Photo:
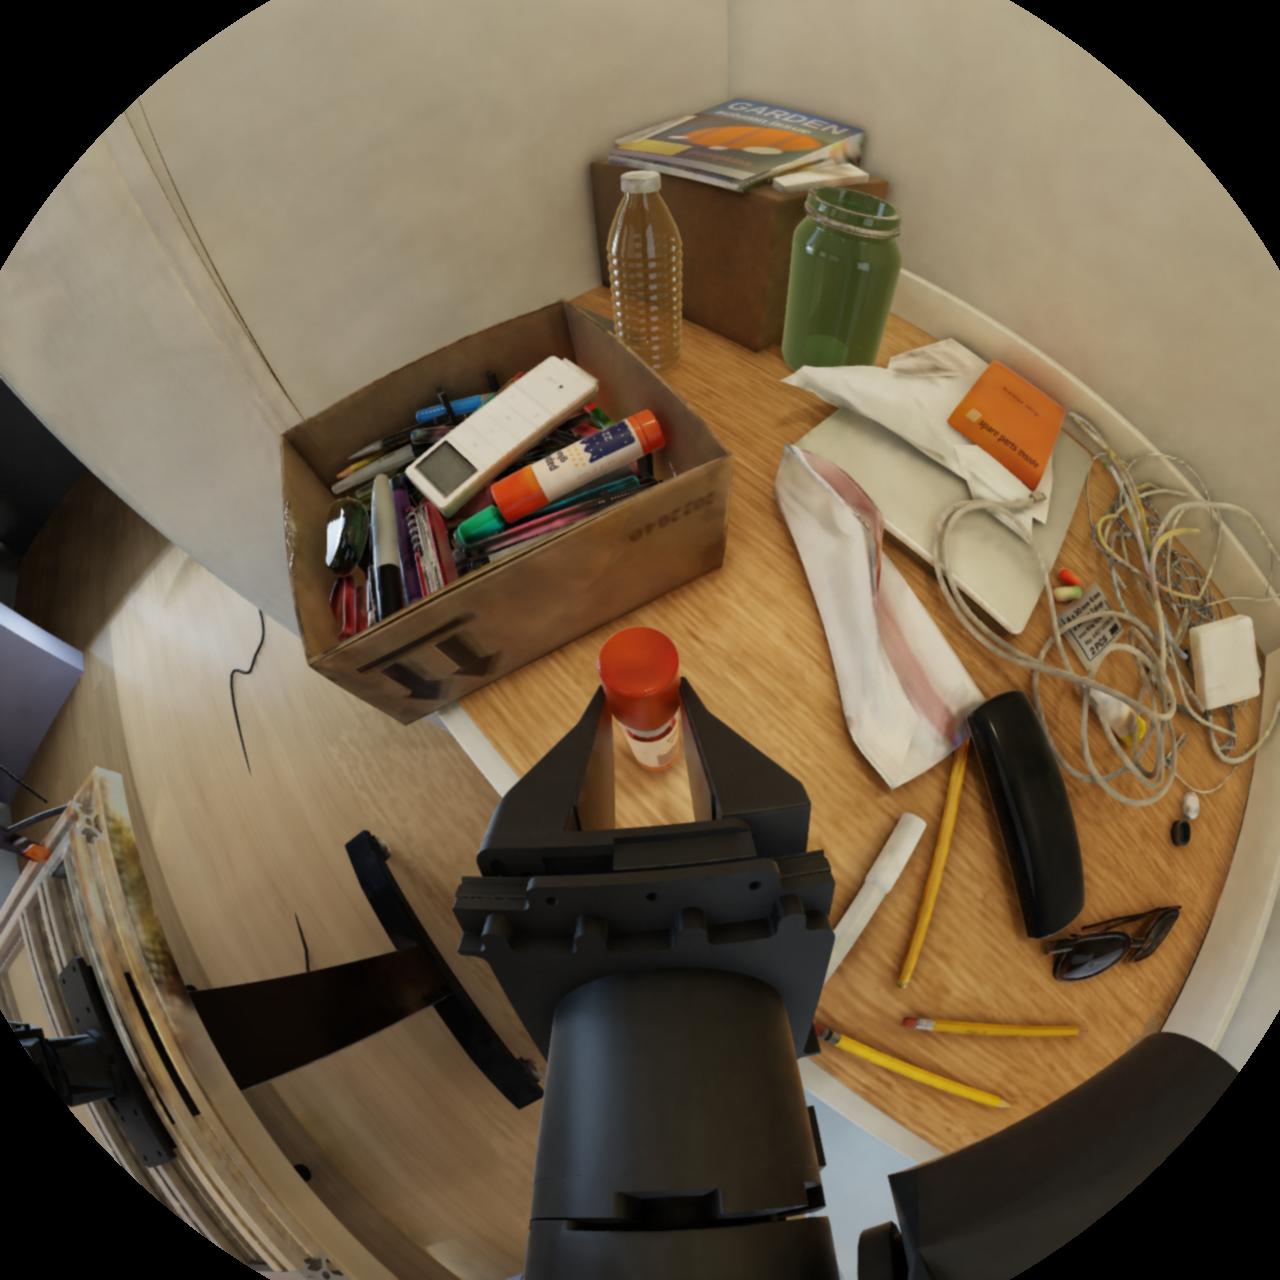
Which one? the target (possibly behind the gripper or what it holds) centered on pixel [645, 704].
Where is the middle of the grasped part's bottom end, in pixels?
(644, 696)

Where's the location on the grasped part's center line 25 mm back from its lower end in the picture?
(639, 662)

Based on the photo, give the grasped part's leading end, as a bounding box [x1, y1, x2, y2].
[607, 664, 680, 730]

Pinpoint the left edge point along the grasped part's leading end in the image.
(607, 702)

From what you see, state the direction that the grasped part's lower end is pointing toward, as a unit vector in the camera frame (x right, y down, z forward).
[0.06, 0.53, 0.84]

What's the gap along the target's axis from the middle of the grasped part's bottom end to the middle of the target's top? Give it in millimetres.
18 mm

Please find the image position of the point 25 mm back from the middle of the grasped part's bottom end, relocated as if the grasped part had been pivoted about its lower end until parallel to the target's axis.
(640, 673)

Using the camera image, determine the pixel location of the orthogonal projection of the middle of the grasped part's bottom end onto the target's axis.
(643, 691)

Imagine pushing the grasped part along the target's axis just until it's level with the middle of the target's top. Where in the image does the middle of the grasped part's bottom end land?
(646, 709)

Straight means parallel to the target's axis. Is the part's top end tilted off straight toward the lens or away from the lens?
Away from the lens, 9 degrees.

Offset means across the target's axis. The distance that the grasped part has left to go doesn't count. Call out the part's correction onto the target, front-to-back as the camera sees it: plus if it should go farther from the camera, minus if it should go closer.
+2 mm

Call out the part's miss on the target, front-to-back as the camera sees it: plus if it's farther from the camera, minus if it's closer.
-2 mm

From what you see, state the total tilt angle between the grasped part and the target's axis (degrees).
9 degrees
